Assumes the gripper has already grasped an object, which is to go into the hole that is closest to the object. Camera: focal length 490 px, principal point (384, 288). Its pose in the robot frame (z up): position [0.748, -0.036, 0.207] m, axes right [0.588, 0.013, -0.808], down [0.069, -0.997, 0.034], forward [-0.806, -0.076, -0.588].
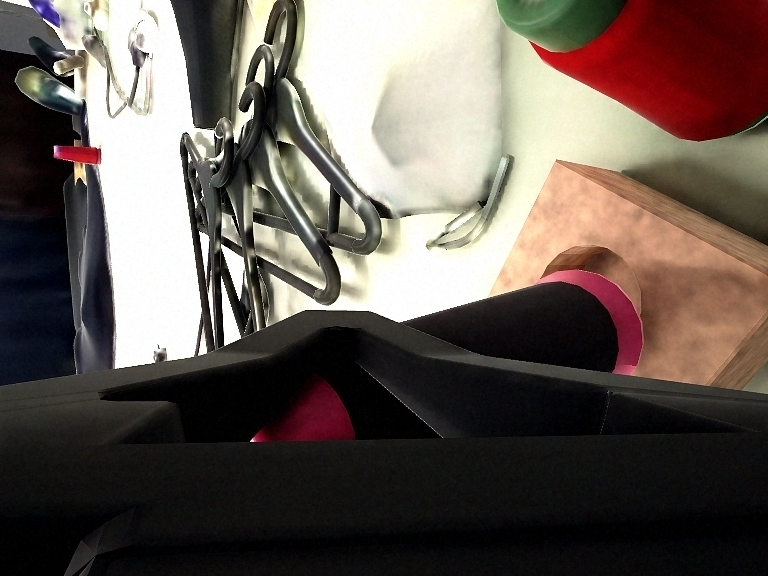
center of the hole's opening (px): (583, 302)
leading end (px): (578, 332)
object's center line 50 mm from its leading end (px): (488, 372)
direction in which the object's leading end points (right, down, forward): [0.72, -0.14, 0.68]
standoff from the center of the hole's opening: 20.6 mm
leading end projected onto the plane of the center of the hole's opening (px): (612, 327)
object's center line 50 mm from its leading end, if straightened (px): (466, 349)

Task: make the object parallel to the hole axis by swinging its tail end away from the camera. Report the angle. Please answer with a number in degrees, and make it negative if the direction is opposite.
7

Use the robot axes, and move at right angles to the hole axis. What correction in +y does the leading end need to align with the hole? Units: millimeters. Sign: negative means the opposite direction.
7.4

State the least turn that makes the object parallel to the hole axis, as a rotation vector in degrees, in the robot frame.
[-5, -8, 0]

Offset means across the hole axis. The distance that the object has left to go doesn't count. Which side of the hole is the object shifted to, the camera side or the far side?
The camera side, 9.2 mm.

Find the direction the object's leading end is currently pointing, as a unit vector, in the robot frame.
[-0.14, 0.09, -0.99]

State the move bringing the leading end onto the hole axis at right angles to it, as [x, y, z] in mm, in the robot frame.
[-11.1, 7.4, 0.0]

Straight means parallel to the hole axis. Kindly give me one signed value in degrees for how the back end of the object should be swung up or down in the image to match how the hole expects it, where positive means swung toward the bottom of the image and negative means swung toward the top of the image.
-7°

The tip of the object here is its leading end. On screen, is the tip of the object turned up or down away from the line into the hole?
up
